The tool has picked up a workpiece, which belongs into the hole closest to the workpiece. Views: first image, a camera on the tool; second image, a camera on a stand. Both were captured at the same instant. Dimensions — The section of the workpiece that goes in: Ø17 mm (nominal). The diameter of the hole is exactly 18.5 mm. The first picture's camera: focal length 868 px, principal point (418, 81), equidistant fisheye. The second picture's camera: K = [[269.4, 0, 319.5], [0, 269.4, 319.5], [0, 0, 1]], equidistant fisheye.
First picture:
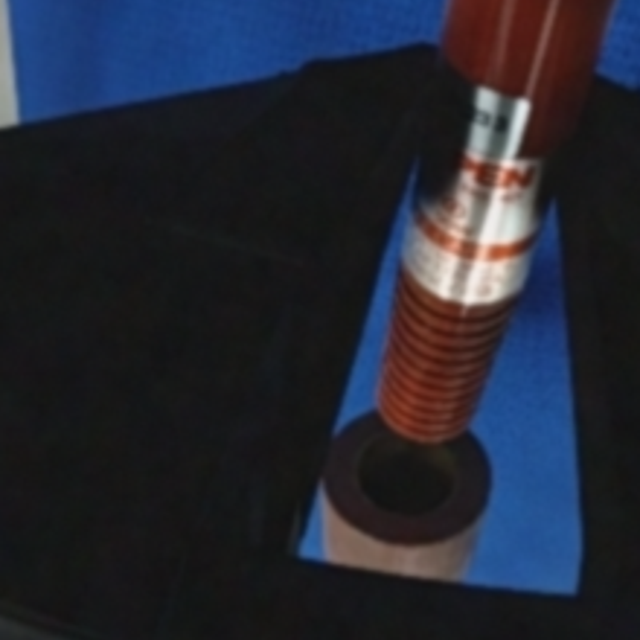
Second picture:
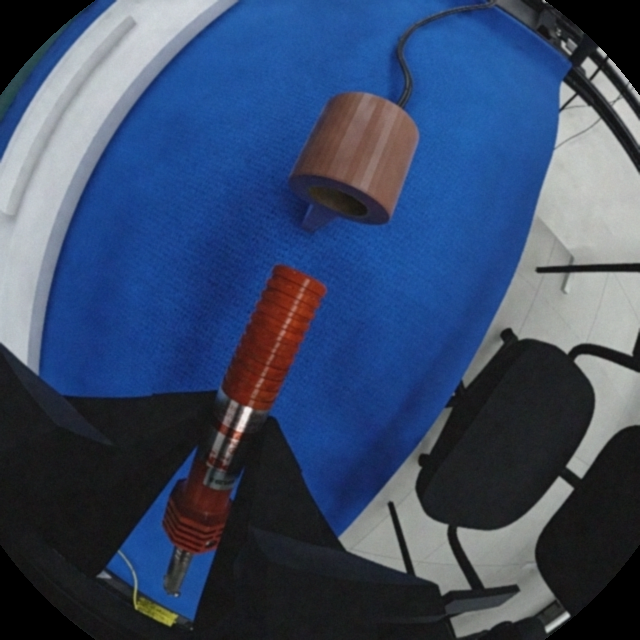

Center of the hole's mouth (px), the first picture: (407, 471)
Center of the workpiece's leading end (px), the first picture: (426, 399)
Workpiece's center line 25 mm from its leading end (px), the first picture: (450, 313)
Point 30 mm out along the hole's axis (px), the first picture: (417, 377)
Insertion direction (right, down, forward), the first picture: [-0.06, 0.83, 0.55]
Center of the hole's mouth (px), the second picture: (338, 202)
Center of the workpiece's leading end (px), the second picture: (301, 275)
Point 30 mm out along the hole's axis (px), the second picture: (300, 296)
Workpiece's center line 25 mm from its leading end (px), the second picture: (264, 353)
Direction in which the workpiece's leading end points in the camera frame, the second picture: [0.43, -0.90, -0.03]
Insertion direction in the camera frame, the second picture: [0.36, -0.93, -0.11]
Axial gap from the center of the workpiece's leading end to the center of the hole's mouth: 2.42 cm
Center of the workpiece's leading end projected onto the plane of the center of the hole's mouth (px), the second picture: (332, 199)
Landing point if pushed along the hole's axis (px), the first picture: (417, 472)

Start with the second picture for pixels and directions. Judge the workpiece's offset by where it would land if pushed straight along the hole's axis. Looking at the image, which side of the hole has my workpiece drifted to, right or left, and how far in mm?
Left, 1.9 mm

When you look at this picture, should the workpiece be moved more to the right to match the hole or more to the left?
right

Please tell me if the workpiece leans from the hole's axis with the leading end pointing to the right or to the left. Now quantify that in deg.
5 deg right

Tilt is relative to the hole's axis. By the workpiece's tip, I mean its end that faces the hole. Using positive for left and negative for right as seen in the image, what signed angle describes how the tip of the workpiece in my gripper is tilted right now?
-5°

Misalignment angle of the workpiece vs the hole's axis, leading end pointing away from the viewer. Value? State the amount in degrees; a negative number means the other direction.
+5
